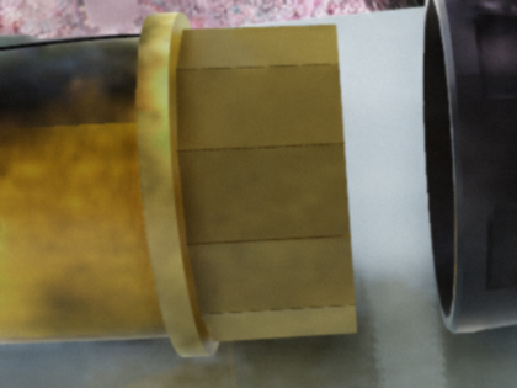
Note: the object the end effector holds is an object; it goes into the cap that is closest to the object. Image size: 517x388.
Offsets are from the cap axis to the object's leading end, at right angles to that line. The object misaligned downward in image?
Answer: Yes
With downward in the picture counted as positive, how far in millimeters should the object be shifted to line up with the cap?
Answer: -2 mm
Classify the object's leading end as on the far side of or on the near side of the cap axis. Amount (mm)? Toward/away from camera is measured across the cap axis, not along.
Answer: far side, 1 mm
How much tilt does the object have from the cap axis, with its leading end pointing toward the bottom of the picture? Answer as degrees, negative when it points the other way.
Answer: 0
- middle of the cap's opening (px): (437, 162)
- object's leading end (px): (346, 181)
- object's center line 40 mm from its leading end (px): (74, 194)
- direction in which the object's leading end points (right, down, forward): [0.99, -0.07, 0.11]
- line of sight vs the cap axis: 85 deg
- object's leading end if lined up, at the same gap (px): (346, 167)
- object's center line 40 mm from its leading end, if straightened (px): (74, 194)
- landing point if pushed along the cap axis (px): (437, 176)
